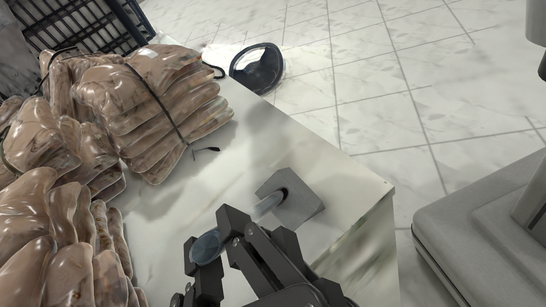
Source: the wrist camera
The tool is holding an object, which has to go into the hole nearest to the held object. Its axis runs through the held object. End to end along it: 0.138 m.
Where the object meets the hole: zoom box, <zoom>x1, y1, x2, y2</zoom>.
<zoom>220, 160, 320, 260</zoom>
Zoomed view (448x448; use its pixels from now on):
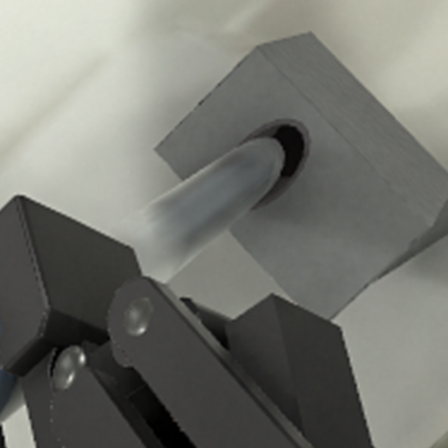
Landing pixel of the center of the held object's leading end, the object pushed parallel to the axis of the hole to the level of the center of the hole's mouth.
(251, 171)
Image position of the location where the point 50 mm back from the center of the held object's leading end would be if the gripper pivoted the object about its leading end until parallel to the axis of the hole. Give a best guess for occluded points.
(173, 221)
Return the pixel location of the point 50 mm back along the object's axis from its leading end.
(178, 225)
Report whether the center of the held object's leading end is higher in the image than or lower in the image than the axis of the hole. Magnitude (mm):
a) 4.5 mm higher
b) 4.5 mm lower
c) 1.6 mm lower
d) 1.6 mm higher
c
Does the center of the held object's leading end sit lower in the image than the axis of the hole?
Yes
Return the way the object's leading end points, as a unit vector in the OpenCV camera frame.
[0.25, -0.02, 0.97]
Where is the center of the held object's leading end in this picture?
(247, 174)
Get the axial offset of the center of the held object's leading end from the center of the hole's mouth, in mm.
3.3 mm
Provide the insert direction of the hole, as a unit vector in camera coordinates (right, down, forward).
[0.26, -0.01, 0.97]
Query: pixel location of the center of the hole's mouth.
(264, 164)
